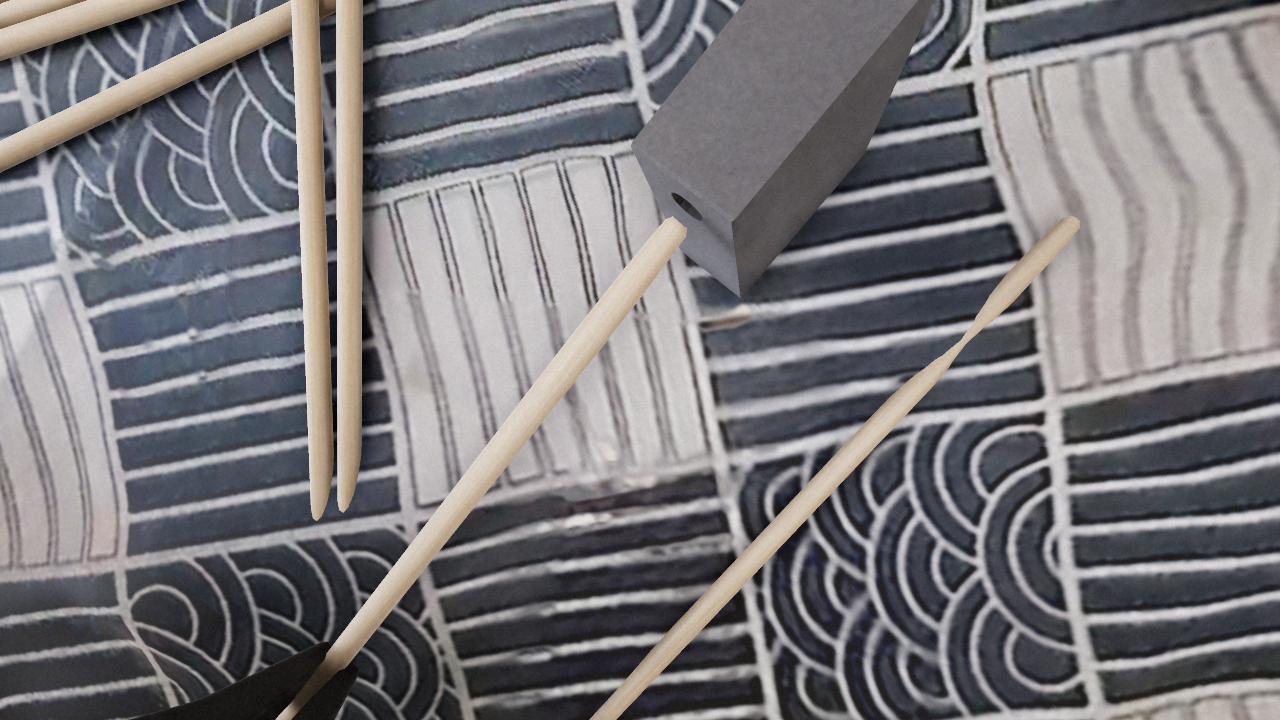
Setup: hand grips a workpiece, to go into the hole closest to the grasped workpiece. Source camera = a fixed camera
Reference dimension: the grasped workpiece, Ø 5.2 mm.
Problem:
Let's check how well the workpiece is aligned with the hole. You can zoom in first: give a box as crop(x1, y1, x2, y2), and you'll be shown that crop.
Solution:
crop(590, 160, 790, 360)
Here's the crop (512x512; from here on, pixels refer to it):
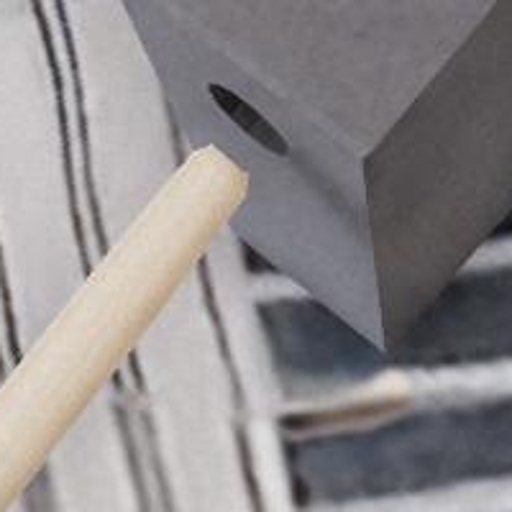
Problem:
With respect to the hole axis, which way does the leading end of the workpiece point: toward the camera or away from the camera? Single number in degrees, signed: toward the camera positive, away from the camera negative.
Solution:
12
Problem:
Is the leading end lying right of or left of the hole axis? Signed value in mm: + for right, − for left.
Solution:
0.6
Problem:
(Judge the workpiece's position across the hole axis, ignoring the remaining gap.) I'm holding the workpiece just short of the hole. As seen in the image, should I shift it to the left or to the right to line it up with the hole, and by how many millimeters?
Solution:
To the left, 0.6 mm
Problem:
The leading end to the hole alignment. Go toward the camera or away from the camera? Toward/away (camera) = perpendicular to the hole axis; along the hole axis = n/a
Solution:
away
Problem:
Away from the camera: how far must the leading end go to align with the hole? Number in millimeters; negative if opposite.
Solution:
2.1
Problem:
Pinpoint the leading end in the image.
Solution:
(230, 160)
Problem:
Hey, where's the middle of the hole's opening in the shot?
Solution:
(249, 120)
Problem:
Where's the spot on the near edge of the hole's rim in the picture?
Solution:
(257, 111)
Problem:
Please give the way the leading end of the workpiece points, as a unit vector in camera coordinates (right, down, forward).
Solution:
[0.62, -0.74, -0.28]
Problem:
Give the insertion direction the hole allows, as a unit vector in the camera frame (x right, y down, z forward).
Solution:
[0.64, -0.76, -0.08]
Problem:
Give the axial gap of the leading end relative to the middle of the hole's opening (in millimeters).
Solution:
2.9 mm
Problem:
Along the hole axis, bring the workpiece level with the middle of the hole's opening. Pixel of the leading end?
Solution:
(262, 121)
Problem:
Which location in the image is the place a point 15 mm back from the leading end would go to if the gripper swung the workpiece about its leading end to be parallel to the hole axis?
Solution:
(67, 357)
